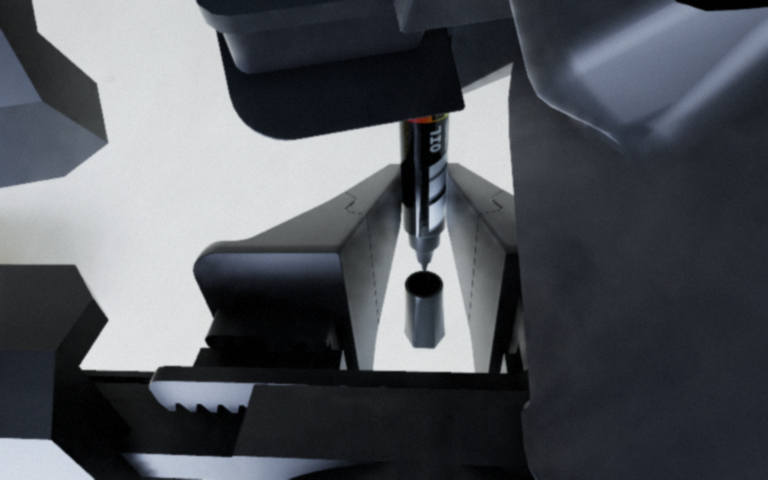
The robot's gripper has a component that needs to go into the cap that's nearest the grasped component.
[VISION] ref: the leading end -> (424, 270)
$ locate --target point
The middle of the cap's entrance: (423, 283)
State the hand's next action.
It's lined up and straight, so guide it straight in.

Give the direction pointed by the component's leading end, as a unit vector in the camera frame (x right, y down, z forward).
[0.06, 0.74, 0.67]

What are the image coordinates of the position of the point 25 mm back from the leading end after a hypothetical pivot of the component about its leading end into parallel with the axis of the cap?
(423, 218)

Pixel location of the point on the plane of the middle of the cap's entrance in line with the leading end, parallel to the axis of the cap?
(424, 280)
